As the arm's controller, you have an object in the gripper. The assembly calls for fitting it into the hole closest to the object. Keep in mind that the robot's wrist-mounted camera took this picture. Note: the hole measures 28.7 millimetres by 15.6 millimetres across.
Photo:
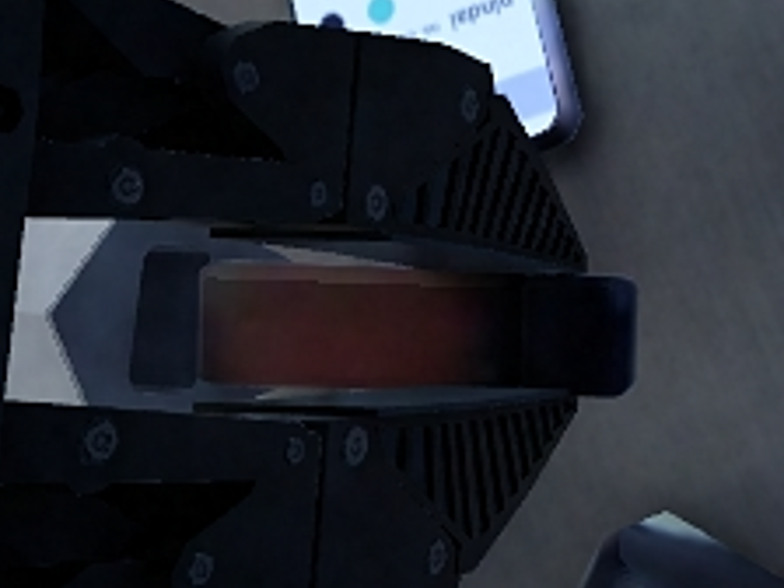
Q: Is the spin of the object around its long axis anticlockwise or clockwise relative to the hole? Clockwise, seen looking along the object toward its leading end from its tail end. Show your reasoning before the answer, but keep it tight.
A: Across its leading end, its midline runs from (207, 380) to (209, 262)
Matched to the hole, that would run from (201, 381) to (214, 262)
So it's rolled about 7° anticlockwise
Answer: anticlockwise
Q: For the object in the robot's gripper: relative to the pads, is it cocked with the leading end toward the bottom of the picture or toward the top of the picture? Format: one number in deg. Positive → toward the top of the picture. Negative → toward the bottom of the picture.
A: 0
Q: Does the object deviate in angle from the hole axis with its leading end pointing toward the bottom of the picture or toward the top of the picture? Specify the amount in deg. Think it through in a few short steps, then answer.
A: Leading end at (208, 321)
50 mm back along its center line: (466, 330)
If it were straight, that would be at (448, 333)
The difference has a component of 3.6 px toward the top of the picture
At about 5.47 px/mm, that's 3.6 / 5.47 = 0.7 mm
Its tail end leans asin(0.7 / 50) = 1° that way, so its leading end points toward the bottom of the picture
Answer: down, 1°
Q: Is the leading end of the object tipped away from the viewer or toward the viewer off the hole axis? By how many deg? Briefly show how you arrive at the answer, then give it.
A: Leading end at (208, 321)
50 mm back along its center line: (466, 330)
If it were straight, that would be at (448, 333)
The difference has a component of 19.8 px away from the viewer
At about 3.24 px/mm, that's 19.8 / 3.24 = 6.1 mm
Its tail end leans asin(6.1 / 50) = 7° that way, so its leading end points toward the viewer
Answer: toward, 7°
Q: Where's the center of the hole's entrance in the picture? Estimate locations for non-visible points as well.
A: (172, 319)
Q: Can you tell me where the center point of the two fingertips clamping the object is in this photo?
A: (510, 330)
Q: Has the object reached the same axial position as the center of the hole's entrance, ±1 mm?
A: no
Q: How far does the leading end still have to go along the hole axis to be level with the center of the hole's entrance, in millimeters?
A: 7.7 mm
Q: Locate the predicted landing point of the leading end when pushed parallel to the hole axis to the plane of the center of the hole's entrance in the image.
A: (173, 319)
